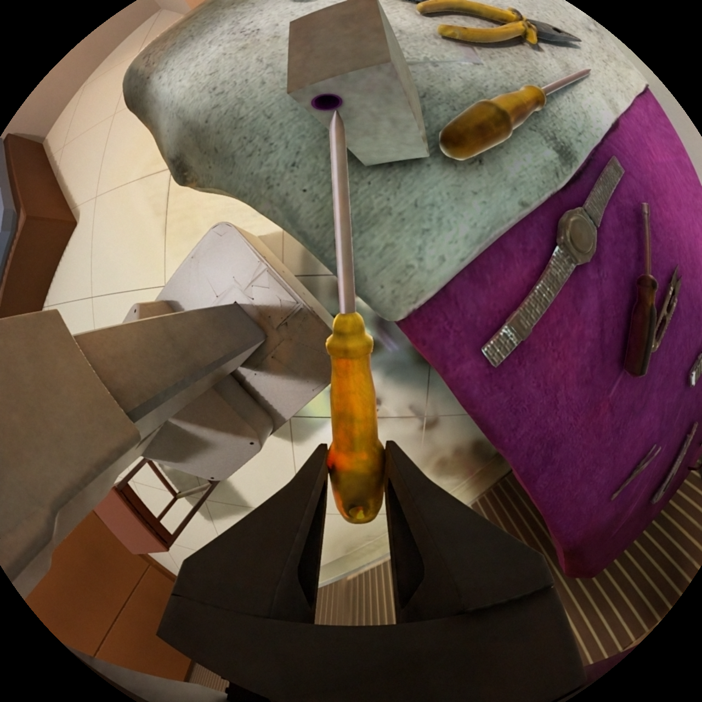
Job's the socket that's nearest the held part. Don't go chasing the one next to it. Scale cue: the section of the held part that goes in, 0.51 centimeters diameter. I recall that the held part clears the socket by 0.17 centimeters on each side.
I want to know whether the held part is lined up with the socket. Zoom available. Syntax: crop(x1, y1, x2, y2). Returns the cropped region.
crop(280, 80, 400, 200)
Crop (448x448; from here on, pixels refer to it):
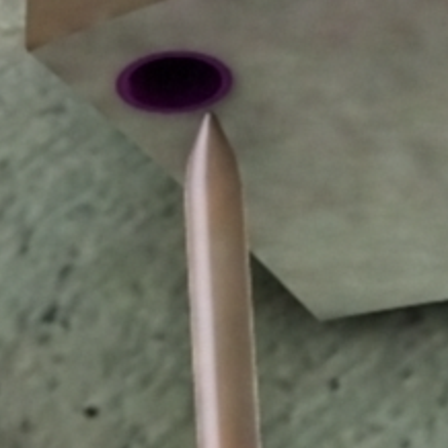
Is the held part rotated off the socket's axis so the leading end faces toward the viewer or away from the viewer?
Toward
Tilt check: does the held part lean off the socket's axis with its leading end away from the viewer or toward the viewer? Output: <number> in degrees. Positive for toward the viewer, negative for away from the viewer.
4
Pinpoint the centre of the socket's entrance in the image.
(174, 83)
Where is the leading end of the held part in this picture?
(210, 115)
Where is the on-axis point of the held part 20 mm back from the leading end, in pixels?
(220, 302)
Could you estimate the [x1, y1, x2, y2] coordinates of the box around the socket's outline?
[126, 56, 222, 108]
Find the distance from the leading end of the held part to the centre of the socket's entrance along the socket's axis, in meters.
0.004
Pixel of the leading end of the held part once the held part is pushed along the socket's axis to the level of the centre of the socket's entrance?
(207, 83)
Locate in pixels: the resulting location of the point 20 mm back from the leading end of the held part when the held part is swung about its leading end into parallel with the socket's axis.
(223, 295)
